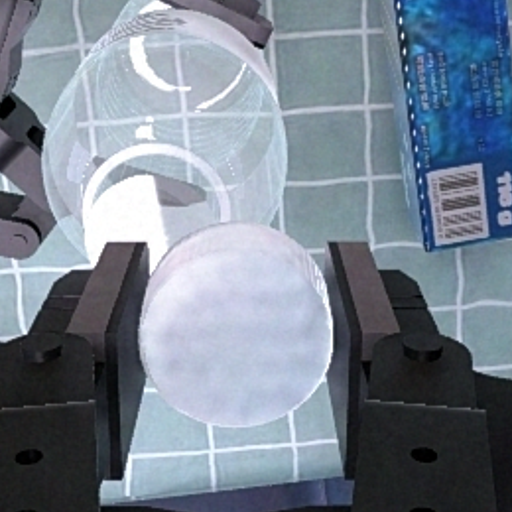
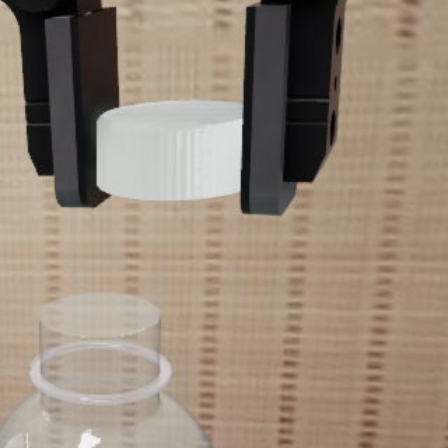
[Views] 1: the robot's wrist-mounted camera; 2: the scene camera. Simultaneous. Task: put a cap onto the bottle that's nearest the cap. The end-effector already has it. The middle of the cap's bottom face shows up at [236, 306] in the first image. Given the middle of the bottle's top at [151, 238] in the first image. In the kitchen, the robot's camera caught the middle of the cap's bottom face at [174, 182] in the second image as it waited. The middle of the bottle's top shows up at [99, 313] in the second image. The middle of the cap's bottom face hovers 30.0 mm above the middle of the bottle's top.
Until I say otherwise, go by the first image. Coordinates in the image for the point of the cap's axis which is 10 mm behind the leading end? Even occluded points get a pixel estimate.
[236, 333]

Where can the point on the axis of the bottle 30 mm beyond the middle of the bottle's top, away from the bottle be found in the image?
[138, 304]

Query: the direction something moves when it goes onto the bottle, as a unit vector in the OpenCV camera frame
[-0.05, -0.30, 0.95]

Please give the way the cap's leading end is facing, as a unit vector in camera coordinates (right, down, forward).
[-0.04, -0.29, 0.96]

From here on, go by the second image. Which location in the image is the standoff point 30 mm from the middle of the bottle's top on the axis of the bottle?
[97, 177]

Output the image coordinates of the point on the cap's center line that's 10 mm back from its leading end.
[175, 131]

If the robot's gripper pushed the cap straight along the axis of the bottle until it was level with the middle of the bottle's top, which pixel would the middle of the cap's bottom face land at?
[172, 322]

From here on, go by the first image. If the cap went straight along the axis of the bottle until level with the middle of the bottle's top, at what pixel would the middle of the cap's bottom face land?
[235, 240]

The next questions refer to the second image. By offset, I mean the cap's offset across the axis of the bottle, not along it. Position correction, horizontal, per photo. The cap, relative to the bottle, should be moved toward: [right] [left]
Left

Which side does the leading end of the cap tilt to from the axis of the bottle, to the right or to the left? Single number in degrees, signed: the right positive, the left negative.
0

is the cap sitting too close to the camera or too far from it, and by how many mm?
too close to the camera, 5.3 mm

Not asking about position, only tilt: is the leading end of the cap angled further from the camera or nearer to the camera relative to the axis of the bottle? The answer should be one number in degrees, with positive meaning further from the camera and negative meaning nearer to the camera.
-1
